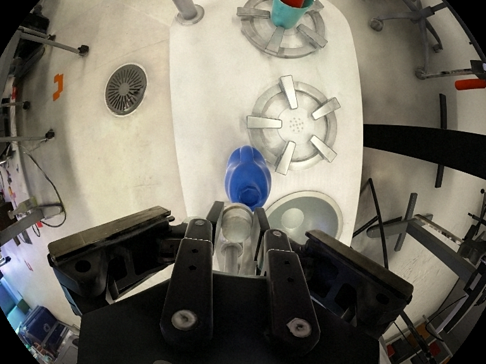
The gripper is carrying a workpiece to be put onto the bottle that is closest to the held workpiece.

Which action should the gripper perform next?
Swing the workpiece's rear end 8° further from the camera, pivoting on its leading end. Move the workpiece 11.3 mm to the right and 3.3 mm nearer to the camera. Then slide it straight on.
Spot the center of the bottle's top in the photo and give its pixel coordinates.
(249, 198)
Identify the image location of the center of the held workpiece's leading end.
(237, 218)
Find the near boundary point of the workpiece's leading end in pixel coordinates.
(236, 202)
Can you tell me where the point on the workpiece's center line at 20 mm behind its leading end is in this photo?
(236, 228)
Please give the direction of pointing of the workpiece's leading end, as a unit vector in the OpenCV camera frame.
[-0.01, -0.14, 0.99]
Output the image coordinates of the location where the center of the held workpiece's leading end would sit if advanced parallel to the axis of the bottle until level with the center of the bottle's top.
(237, 202)
